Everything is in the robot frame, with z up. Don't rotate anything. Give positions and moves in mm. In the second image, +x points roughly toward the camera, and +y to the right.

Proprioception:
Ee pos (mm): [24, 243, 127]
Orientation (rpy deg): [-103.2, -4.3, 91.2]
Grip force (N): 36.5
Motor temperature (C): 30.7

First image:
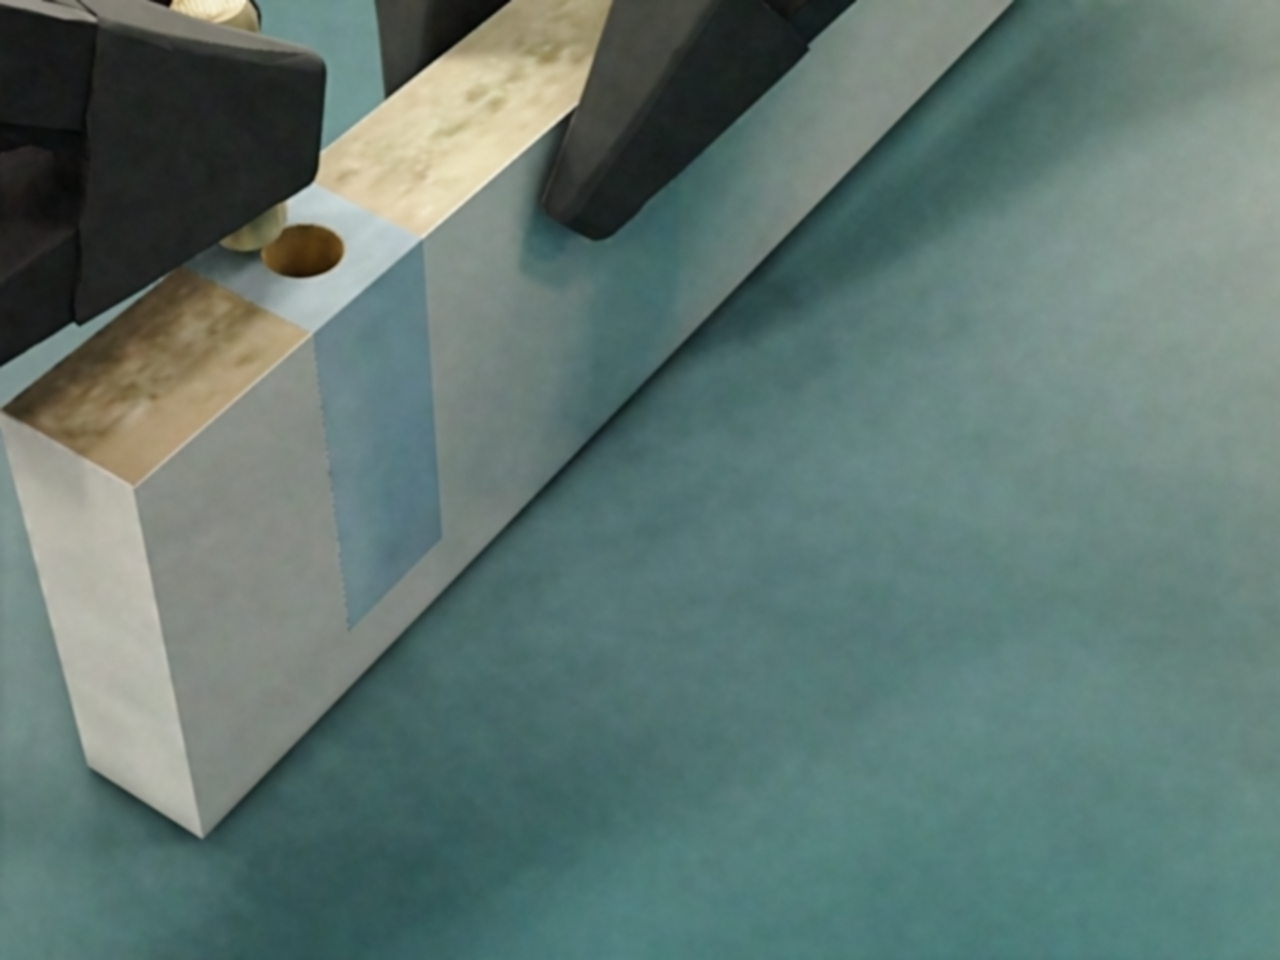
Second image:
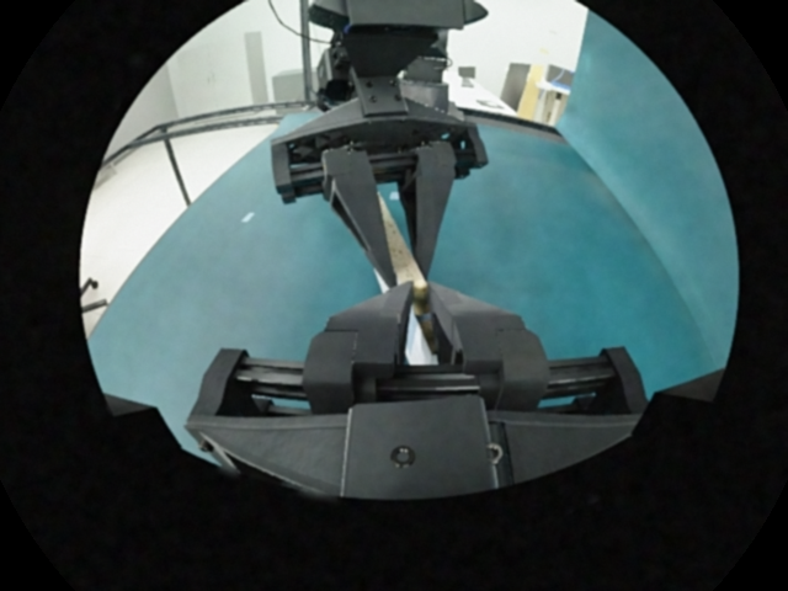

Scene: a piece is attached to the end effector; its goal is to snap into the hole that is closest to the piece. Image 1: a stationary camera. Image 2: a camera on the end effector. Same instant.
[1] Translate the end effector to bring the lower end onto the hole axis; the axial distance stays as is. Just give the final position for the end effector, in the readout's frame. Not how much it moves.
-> [20, 247, 127]
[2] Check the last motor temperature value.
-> 30.7 C
